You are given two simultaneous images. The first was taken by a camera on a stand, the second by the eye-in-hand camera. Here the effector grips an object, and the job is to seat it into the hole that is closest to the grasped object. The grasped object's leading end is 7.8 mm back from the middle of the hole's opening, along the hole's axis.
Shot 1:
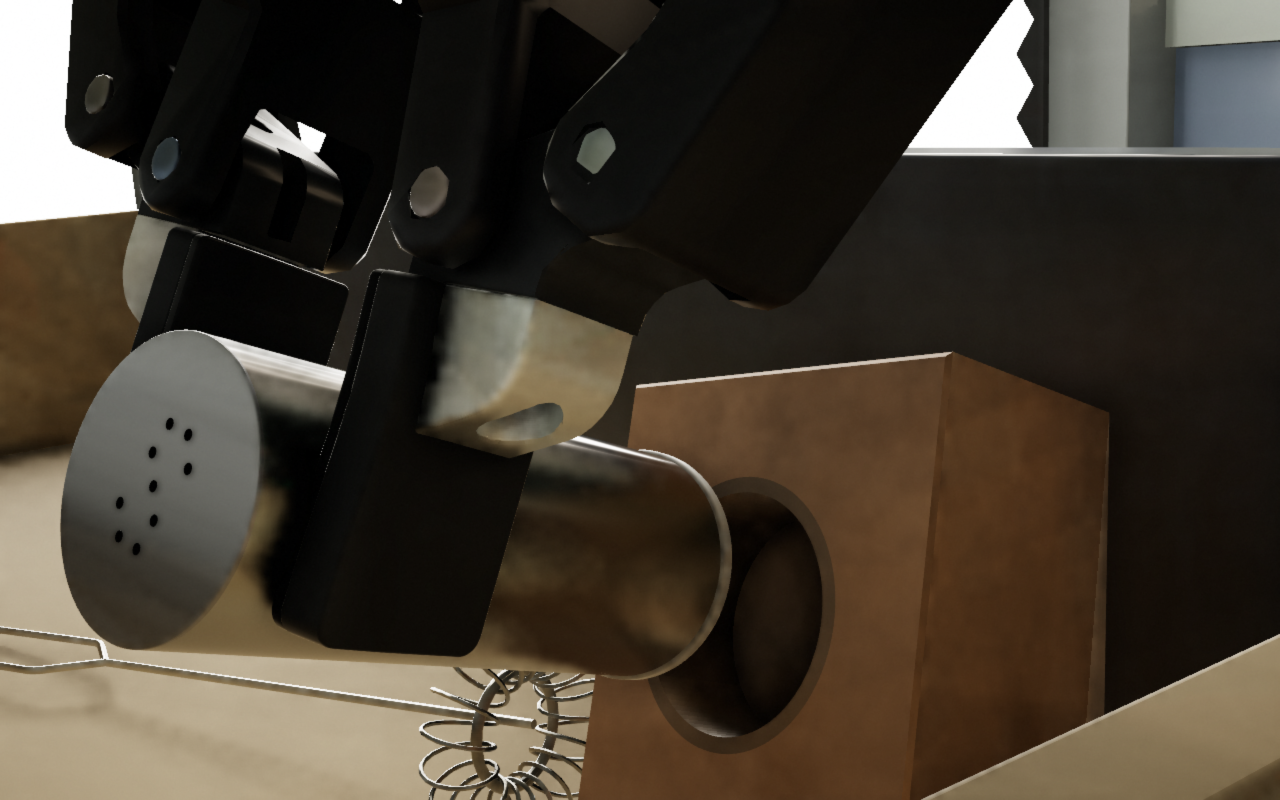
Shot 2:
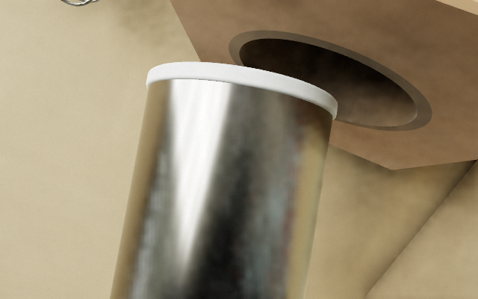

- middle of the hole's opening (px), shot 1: [731, 612]
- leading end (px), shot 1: [636, 564]
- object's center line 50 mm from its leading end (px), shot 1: [379, 519]
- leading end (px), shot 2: [242, 93]
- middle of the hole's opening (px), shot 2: [321, 88]
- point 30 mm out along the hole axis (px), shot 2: [258, 235]
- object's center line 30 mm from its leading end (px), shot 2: [214, 263]
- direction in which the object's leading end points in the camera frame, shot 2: [0.16, -0.98, 0.06]
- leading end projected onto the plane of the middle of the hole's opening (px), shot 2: [260, 54]
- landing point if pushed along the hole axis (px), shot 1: [677, 572]
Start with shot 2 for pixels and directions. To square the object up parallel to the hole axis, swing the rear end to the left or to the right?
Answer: left
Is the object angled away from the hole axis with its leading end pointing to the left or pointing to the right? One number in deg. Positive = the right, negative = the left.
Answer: -14.3
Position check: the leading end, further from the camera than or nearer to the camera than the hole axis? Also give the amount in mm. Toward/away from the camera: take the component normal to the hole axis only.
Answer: nearer, 4.4 mm
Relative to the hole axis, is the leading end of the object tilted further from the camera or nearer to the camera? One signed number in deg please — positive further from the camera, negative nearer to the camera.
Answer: -1.2
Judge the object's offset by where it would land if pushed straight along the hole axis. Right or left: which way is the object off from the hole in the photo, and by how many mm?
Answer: Left, 12.9 mm
